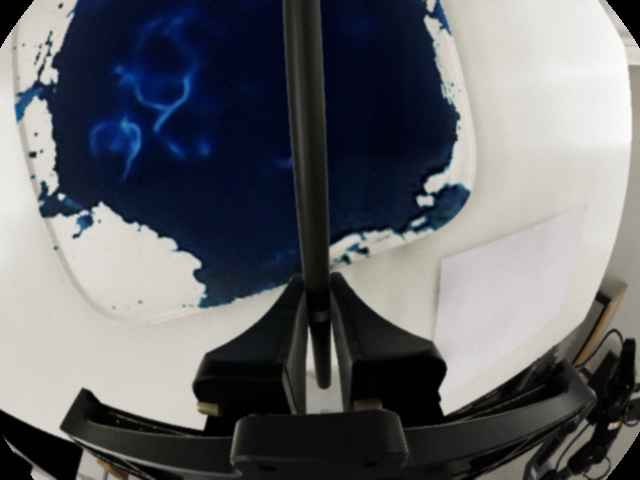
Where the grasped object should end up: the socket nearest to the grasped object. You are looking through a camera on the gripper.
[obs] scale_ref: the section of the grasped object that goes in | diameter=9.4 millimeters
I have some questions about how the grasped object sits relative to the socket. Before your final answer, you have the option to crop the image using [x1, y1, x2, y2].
[260, 310, 380, 430]
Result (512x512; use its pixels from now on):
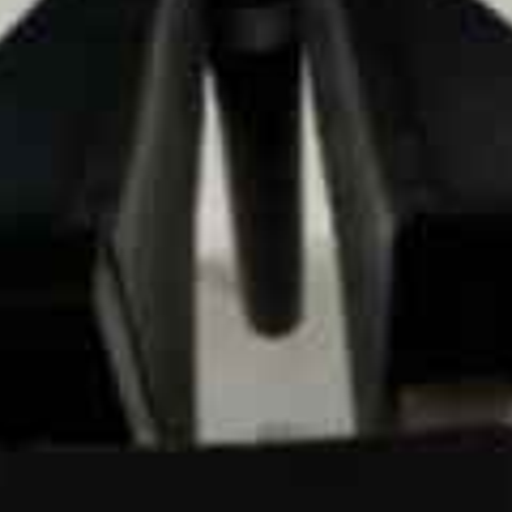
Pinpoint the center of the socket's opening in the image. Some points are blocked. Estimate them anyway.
(284, 454)
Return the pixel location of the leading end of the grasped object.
(274, 327)
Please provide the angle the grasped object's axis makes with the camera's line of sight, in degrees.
34°
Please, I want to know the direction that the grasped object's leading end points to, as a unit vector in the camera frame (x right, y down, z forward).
[0.05, 0.92, 0.39]
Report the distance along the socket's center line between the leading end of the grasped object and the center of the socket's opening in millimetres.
32.7 mm
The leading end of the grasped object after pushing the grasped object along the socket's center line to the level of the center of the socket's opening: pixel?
(279, 441)
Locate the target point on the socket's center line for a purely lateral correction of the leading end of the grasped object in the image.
(279, 342)
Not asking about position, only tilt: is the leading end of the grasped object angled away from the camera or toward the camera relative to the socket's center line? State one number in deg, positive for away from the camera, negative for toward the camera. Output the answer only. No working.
1
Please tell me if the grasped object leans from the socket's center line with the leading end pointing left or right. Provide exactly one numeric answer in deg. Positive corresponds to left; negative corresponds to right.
-1
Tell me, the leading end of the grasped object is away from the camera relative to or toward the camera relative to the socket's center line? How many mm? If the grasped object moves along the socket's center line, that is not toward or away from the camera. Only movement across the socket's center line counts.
Away, 2.5 mm
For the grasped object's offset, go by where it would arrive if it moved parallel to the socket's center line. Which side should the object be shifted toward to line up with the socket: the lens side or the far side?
the lens side
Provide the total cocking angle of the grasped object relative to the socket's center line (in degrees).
1°
